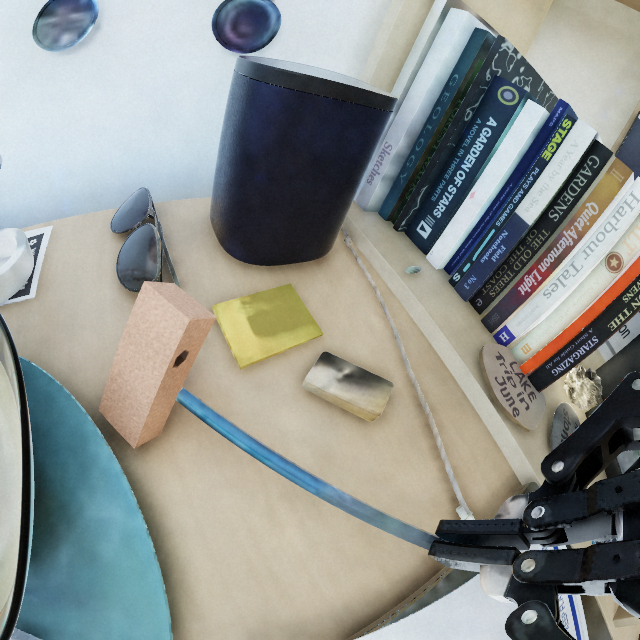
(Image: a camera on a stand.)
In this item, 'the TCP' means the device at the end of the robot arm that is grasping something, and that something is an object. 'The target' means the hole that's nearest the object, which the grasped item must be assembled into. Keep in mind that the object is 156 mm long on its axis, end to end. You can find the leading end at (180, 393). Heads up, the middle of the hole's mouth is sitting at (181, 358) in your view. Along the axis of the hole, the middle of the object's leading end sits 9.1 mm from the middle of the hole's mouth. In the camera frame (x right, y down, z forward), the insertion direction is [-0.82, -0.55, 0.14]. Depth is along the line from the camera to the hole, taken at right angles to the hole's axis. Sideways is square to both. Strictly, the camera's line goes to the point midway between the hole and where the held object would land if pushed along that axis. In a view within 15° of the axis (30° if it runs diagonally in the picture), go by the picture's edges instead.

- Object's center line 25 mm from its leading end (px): (223, 425)
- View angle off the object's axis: 64.9°
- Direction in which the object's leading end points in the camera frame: [-0.86, -0.48, 0.19]
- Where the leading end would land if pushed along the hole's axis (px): (166, 381)
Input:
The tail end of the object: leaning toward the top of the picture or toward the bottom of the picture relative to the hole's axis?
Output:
Up
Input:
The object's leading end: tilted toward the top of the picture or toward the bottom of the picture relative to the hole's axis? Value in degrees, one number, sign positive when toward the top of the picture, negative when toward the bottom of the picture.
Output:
-2.8
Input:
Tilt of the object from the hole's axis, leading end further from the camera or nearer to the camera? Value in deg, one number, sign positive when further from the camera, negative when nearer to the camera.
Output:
+4.6
